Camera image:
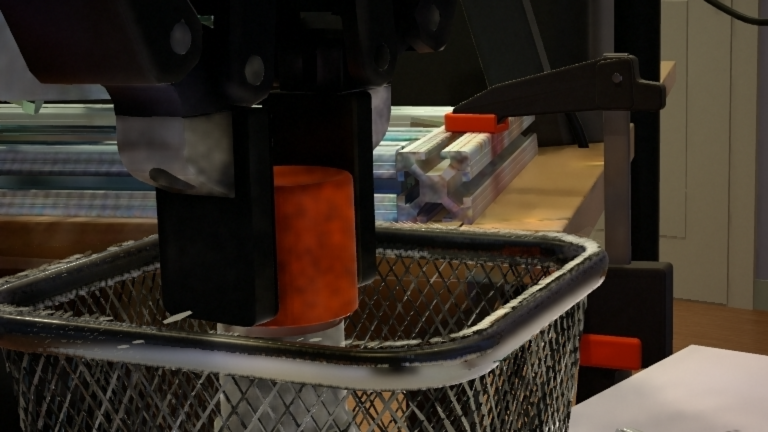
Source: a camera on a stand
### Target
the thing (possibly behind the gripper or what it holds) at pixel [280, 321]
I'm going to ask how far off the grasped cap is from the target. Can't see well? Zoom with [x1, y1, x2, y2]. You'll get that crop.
[160, 150, 420, 410]
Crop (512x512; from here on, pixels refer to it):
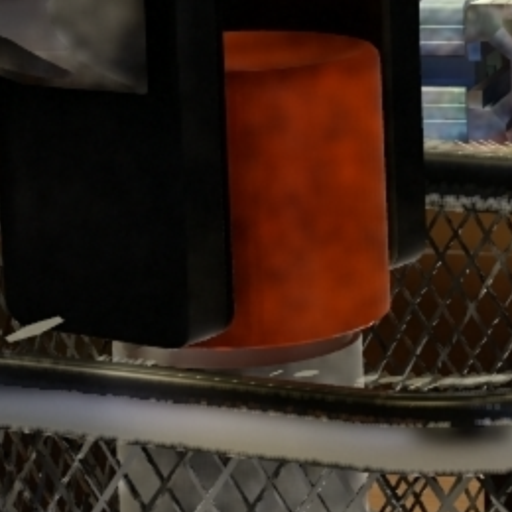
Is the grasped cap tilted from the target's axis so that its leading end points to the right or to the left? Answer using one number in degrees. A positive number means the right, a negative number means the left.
0
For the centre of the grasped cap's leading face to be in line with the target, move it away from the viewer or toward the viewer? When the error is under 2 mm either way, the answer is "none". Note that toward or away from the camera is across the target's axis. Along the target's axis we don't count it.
Away
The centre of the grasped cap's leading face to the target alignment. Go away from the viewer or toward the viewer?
Away
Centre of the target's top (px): [237, 336]
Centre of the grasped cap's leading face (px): [245, 312]
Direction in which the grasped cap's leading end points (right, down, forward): [0.03, 0.98, 0.18]
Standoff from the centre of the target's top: 3.1 mm
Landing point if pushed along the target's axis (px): [247, 344]
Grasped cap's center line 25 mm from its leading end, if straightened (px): [234, 51]
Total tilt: 1°
